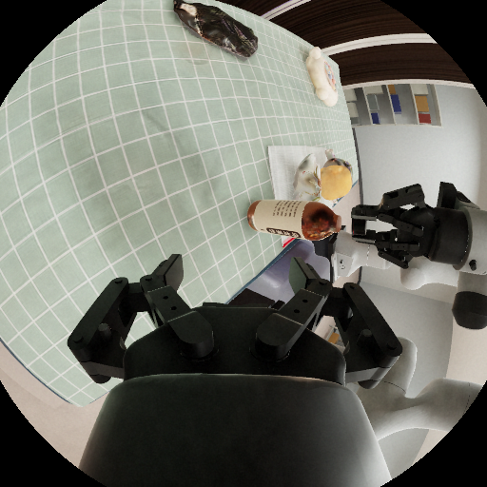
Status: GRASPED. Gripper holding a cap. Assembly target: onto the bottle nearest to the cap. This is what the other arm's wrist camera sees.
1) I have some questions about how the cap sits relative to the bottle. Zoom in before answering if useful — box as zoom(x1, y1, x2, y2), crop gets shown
zoom(300, 160, 400, 260)
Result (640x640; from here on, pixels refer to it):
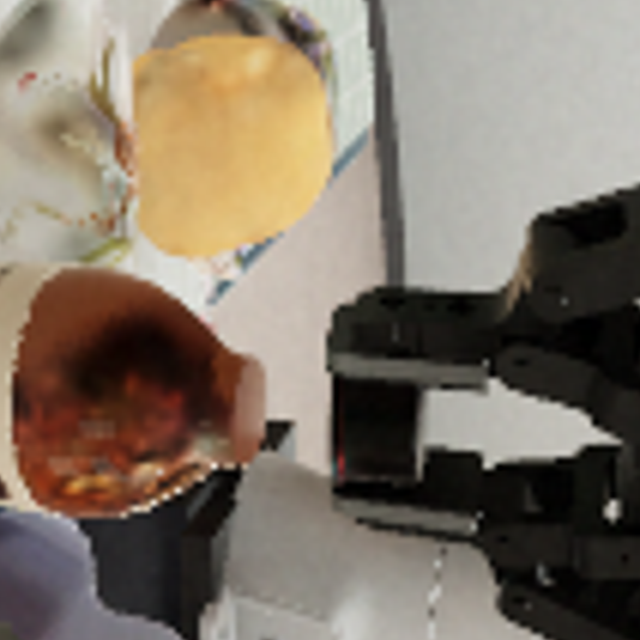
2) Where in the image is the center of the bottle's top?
[250, 411]
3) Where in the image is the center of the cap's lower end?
[338, 410]
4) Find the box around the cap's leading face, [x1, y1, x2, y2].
[328, 338, 347, 482]
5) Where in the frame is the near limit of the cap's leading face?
[329, 408]
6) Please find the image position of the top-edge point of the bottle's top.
[256, 355]
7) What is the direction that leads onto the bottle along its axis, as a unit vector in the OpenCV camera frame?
[-0.68, -0.16, 0.72]
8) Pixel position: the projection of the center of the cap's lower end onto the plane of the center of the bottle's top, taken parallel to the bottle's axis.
[253, 399]
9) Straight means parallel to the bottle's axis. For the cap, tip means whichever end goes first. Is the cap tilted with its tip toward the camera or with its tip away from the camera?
It's tilted 7° with its tip toward the camera.
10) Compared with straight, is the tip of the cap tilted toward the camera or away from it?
The tip is tilted 7° toward the camera.
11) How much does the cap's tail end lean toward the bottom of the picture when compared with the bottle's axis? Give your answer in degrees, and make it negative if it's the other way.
-3
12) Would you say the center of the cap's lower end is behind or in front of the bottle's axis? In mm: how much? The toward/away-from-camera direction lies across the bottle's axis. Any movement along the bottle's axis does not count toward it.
Hard to tell from this view: probably between 2.0 mm in front and 18.0 mm behind. A closer look or another angle would help.
